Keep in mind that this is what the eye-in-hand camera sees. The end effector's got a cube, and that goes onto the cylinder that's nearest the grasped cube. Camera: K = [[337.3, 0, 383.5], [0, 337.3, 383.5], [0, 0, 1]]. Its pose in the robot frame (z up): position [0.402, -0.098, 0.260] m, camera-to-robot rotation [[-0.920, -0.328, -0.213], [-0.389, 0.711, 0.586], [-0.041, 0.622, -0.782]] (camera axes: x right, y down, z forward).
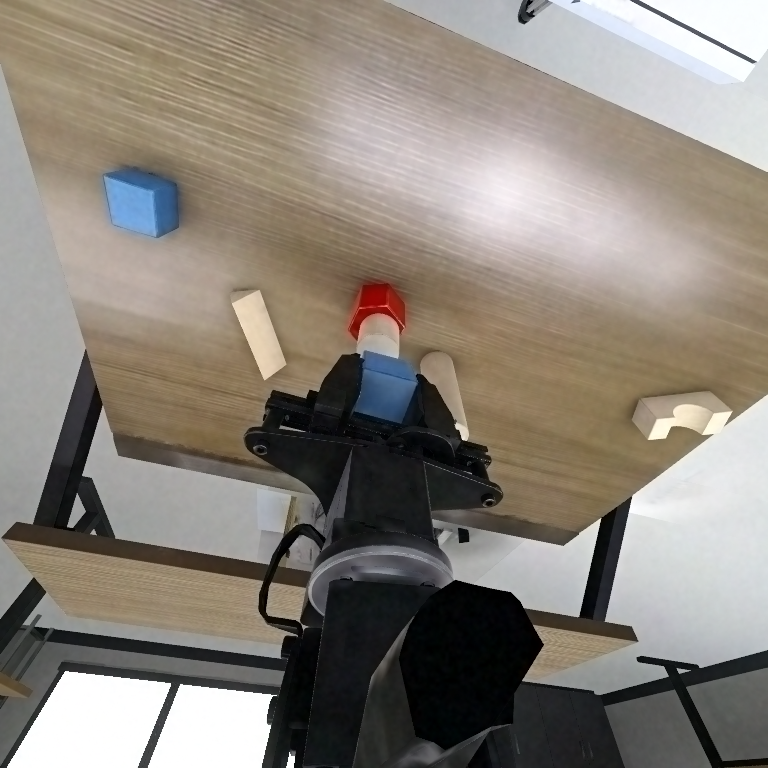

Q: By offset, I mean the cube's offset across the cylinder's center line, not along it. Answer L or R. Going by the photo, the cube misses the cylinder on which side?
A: R
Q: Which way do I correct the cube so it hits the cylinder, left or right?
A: left
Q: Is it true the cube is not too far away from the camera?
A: Yes
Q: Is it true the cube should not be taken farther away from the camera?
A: No
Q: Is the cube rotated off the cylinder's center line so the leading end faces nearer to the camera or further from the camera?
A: Further
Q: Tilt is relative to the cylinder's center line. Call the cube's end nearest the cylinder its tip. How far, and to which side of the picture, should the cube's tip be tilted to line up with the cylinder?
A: 3° to the right
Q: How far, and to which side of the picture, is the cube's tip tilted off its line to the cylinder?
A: 3° to the left
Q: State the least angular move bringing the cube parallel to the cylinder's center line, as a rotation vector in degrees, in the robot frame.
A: [-15, -1, 0]
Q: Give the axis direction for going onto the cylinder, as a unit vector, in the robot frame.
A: [0.00, 0.00, -1.00]
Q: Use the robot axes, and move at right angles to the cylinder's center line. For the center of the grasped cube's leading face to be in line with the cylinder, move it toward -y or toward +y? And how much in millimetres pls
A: 6 mm +y
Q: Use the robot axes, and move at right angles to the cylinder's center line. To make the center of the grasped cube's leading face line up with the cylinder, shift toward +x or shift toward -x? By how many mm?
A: 2 mm +x
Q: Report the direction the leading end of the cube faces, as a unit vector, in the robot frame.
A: [-0.02, 0.26, -0.97]
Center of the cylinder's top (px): (377,352)
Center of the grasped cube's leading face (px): (381,376)
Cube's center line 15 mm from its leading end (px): (381,387)
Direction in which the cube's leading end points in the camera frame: [-0.04, -0.41, 0.91]
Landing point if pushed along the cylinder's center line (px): (383,346)
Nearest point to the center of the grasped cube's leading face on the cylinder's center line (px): (374,383)
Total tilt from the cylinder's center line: 15°
